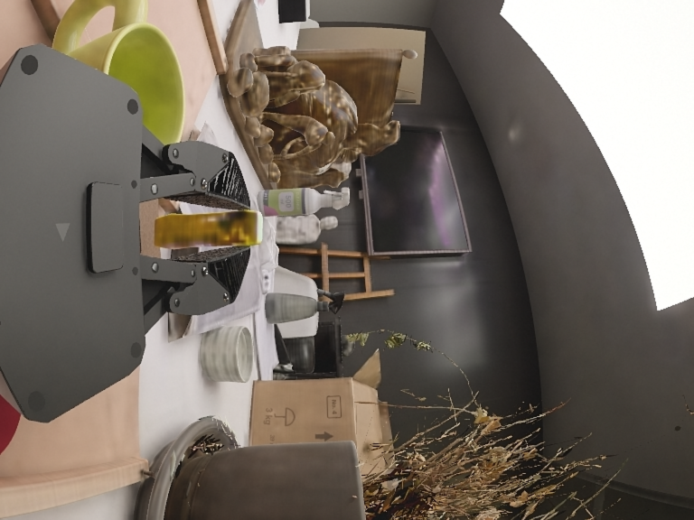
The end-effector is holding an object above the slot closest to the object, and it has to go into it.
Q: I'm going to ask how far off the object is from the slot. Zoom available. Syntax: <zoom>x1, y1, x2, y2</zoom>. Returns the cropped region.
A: <zoom>100, 140, 270, 310</zoom>
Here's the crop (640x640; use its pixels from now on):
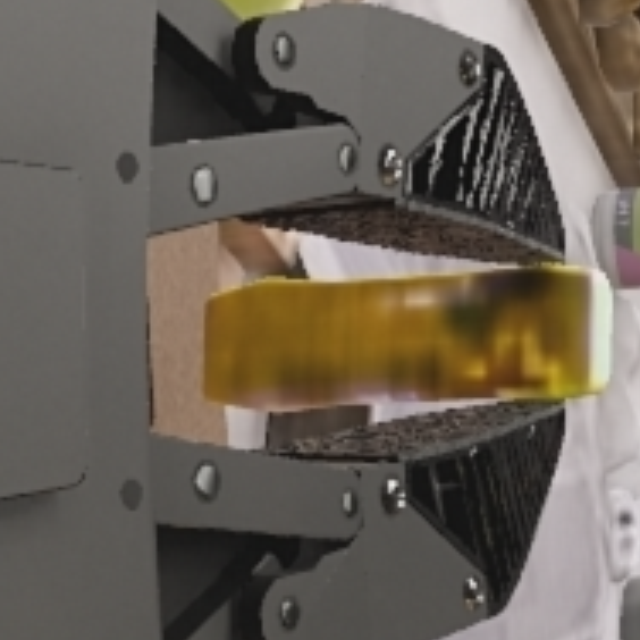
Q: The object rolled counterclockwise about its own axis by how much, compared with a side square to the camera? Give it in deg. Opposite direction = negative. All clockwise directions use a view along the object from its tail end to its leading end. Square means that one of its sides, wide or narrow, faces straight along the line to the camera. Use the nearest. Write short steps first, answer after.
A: Across its leading end, its midline runs from x=212, y=403 to x=215, y=295
Square to the camera, that would run from x=216, y=403 to x=211, y=295
So it's rolled about 6° clockwise
=> -6
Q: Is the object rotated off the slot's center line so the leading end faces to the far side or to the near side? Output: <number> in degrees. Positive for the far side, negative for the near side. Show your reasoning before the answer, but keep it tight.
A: Leading end at x=213, y=349
50 mm back along its center line: x=400, y=337
If it were straight, that would be at x=423, y=333
The difference has a component of 19.0 px to the near side
At about 2.02 px/mm, that's 19.0 / 2.02 = 9.4 mm
Its tail end leans asin(9.4 / 50) = 11° that way, so its leading end points to the far side
=> +11
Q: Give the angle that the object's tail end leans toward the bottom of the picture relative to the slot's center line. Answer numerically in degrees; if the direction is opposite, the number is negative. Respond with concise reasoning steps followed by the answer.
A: Leading end at x=213, y=349
50 mm back along its center line: x=400, y=337
If it were straight, that would be at x=423, y=333
The difference has a component of 2.8 px toward the bottom of the picture
At about 5.25 px/mm, that's 2.8 / 5.25 = 0.5 mm
Its tail end leans asin(0.5 / 50) = 1° that way, so its leading end points toward the top of the picture
=> +1
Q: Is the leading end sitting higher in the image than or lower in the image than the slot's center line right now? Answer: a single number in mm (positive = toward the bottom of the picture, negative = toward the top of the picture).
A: -0.6
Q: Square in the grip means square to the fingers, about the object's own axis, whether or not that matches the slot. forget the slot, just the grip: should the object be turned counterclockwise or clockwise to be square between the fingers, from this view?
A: counterclockwise
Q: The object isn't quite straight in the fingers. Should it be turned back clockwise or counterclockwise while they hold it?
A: It should be turned back counterclockwise, 5 degrees.
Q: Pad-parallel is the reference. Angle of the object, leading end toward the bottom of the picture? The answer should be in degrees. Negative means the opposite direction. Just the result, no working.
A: +1
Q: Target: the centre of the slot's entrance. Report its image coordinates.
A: x=132, y=359
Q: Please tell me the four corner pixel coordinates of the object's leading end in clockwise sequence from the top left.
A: x=201, y=293, x=229, y=298, x=226, y=403, x=198, y=402
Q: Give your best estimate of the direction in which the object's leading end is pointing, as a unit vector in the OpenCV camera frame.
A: [-0.99, 0.00, 0.14]
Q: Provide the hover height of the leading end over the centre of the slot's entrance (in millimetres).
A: 21.3
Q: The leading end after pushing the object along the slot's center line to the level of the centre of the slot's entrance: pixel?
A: x=136, y=356
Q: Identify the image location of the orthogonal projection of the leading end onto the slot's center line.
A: x=209, y=352
